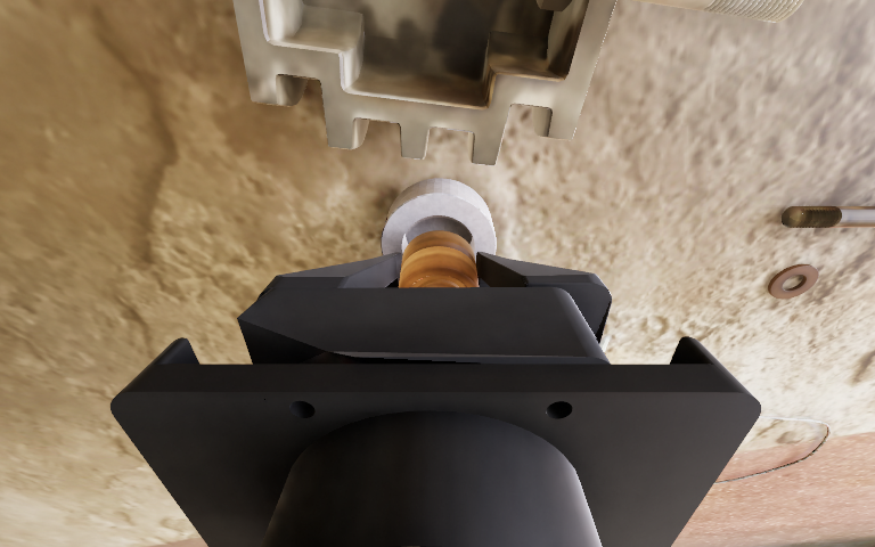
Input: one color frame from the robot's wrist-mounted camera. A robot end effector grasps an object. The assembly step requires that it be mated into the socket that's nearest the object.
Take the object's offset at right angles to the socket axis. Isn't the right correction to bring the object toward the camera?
Yes
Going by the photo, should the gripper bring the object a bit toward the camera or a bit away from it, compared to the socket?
A bit toward the camera, 2.0 mm.
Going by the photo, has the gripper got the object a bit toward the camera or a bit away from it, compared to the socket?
A bit away from the camera, 2.0 mm.
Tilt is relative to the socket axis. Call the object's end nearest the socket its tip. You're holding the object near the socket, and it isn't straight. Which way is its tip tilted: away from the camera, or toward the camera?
toward
